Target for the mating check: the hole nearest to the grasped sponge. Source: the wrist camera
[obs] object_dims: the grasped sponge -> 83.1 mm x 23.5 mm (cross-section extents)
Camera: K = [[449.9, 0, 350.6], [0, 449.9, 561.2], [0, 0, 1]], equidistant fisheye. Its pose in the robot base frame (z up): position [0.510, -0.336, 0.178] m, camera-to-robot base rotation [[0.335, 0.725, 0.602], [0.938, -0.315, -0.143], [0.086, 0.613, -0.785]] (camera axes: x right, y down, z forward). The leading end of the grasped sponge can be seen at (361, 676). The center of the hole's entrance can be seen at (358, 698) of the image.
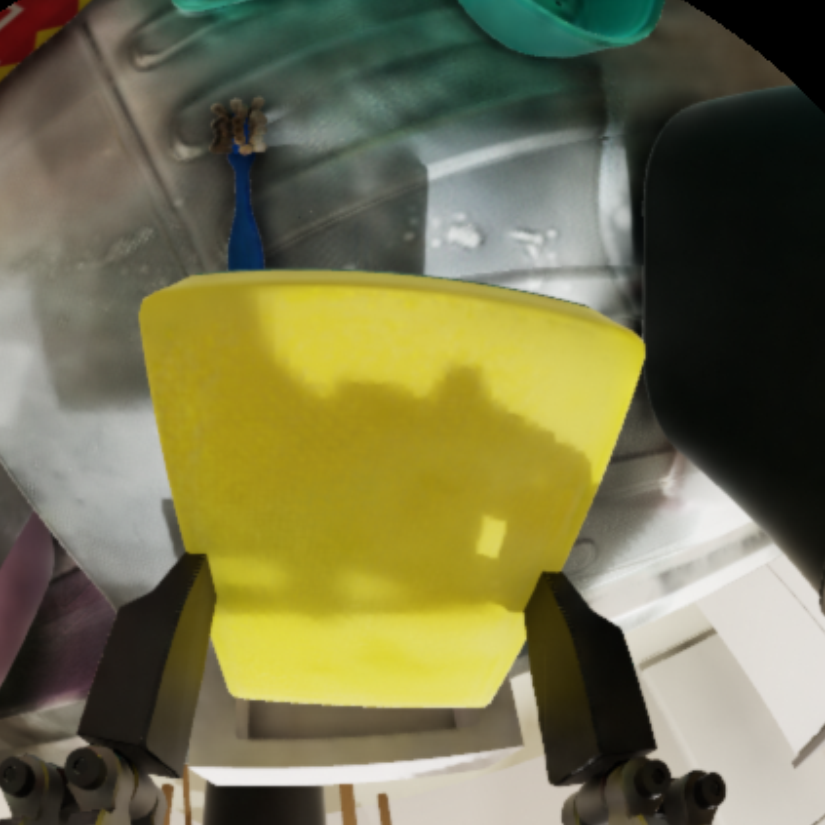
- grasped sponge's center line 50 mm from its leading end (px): (373, 567)
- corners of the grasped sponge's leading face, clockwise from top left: (244, 640), (476, 651), (486, 709), (231, 699)
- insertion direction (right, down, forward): [-0.06, 0.58, 0.81]
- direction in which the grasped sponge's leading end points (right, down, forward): [-0.04, 0.72, 0.69]
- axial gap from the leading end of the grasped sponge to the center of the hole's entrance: 17 mm
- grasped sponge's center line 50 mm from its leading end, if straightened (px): (378, 598)
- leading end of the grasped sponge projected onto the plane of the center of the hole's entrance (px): (357, 693)
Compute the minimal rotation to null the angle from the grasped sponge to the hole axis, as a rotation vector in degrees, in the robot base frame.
[4, 10, 0]
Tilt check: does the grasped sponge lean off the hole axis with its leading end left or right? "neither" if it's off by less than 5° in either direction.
neither
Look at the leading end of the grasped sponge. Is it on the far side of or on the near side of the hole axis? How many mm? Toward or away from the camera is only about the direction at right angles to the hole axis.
far side, 2 mm
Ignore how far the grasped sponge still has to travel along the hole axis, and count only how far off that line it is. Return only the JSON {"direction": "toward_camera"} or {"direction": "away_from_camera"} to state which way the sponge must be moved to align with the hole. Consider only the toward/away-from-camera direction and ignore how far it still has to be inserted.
{"direction": "toward_camera"}
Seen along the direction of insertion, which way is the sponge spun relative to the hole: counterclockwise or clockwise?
It's spun clockwise.
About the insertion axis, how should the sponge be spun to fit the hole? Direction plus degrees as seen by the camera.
CCW 6°
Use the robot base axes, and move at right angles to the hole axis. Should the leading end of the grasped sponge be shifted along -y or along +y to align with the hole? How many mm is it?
0 mm
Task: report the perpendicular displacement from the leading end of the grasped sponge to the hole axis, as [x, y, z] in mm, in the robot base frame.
[0.6, 0.1, 1.9]
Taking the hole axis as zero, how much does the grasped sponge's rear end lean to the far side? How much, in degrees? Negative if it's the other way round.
10
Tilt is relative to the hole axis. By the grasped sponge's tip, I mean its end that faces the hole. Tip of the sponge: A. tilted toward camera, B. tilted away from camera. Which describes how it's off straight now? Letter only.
A
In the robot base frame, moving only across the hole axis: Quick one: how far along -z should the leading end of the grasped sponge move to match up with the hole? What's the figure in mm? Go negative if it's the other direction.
-2
